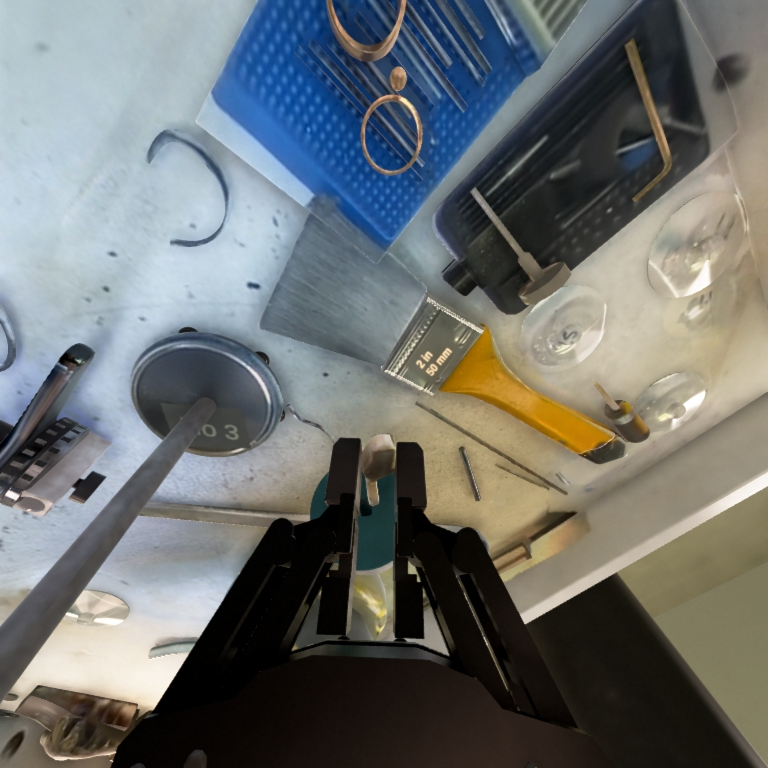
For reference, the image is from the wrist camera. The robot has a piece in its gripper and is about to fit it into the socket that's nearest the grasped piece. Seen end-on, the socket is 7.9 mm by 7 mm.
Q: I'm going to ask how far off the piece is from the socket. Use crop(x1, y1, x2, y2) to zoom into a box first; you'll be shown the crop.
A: crop(320, 450, 420, 550)
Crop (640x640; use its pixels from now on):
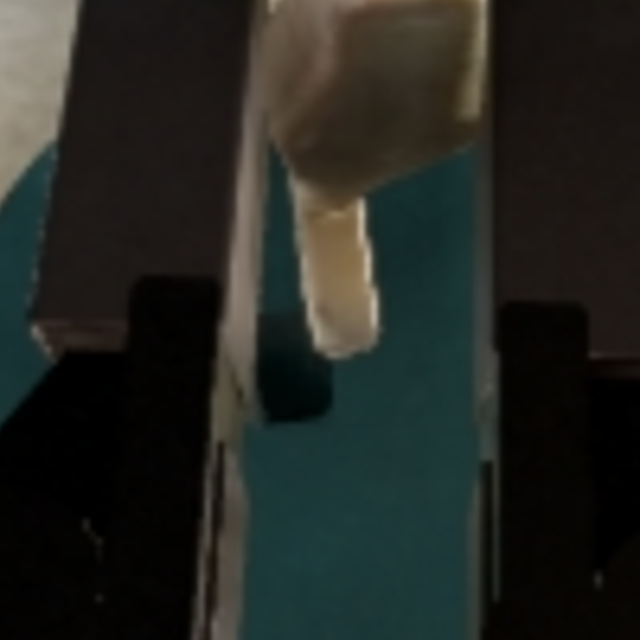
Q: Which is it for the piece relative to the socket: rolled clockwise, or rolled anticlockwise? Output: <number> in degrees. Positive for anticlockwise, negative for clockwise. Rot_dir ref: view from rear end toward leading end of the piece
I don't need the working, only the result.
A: 6
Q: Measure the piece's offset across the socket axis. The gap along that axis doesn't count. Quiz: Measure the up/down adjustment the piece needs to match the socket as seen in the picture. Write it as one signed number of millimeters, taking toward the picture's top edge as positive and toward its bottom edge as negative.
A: -3 mm
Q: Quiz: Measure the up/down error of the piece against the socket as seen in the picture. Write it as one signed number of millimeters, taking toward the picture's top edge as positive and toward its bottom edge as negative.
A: +3 mm
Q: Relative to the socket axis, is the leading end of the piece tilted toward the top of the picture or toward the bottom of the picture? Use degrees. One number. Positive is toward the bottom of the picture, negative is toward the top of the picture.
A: -1
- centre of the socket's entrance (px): (282, 366)
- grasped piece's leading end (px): (342, 317)
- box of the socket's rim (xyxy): [231, 306, 335, 429]
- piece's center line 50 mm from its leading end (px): (314, 85)
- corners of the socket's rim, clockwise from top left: (231, 317), (324, 306), (335, 416), (238, 429)
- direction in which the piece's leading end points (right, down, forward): [0.00, 0.56, 0.83]
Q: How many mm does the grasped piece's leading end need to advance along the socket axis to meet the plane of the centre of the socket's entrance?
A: Can't tell exactly when looking along the axis: roughly 0 to 15 mm. A side view would help.
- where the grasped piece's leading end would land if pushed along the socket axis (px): (344, 330)
